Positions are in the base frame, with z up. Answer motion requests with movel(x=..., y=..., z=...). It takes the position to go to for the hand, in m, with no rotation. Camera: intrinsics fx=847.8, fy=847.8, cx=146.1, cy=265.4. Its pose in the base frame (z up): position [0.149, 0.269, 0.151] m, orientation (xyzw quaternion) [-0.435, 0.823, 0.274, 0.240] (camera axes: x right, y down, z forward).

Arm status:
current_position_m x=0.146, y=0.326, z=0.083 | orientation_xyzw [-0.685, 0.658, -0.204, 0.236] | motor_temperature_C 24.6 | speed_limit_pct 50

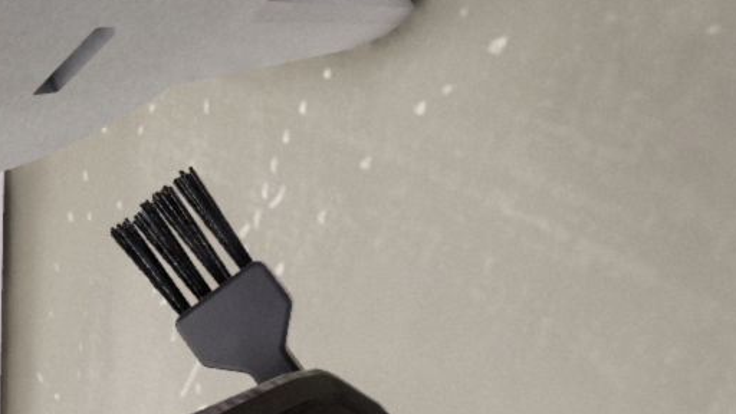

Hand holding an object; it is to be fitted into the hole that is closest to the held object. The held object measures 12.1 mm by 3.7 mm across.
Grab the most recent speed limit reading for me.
50%

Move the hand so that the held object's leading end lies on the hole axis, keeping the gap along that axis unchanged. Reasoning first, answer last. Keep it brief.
Now at x=0.146, y=0.326, z=0.083
Move by x=0.000, y=-0.002, z=0.002
x: 0.146 + 0.000 = 0.146
y: 0.326 - 0.002 = 0.324
z: 0.083 + 0.002 = 0.085
Answer: movel(x=0.146, y=0.324, z=0.085)

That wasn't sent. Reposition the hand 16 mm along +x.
movel(x=0.162, y=0.326, z=0.083)
